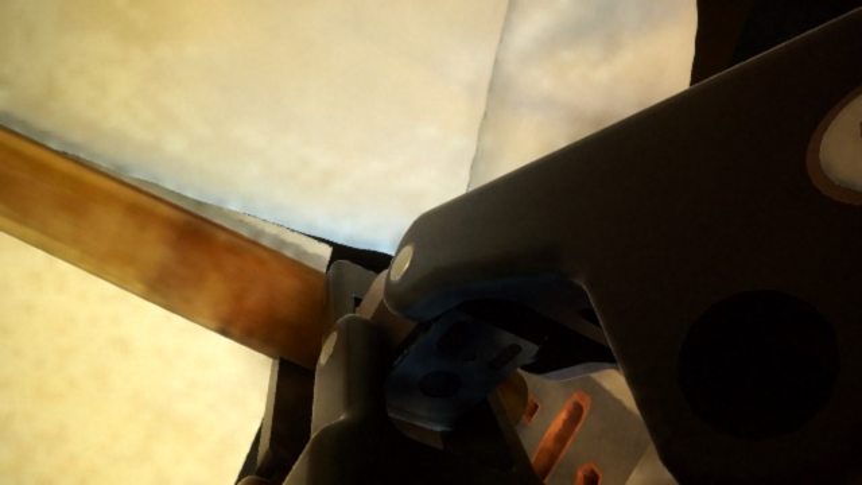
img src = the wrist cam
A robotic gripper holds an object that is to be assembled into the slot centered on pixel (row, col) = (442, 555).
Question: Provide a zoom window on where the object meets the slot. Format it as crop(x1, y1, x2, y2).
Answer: crop(200, 25, 660, 485)
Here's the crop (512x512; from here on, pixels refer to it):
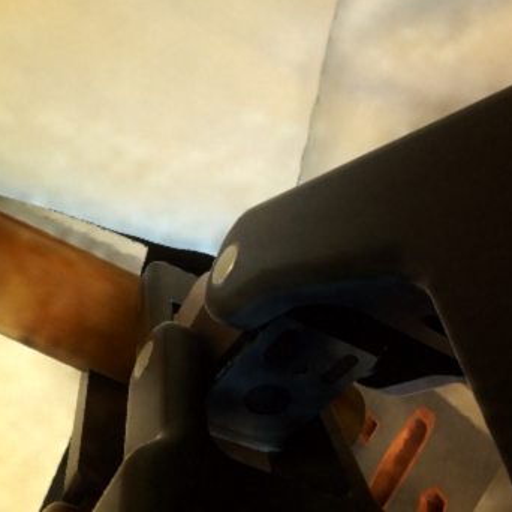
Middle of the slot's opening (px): [395, 464]
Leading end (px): [350, 434]
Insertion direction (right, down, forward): [0.85, 0.45, 0.28]
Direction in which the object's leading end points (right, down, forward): [0.84, 0.46, 0.27]
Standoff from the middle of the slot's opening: 9 mm
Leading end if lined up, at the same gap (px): [363, 450]
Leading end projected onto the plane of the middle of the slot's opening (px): [381, 447]
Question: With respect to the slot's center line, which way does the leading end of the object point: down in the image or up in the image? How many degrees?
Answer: Down, 1°
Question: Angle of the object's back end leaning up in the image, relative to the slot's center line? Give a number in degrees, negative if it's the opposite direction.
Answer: +1
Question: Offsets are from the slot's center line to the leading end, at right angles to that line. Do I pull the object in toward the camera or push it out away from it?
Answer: Pull it in toward the camera, 7 mm.
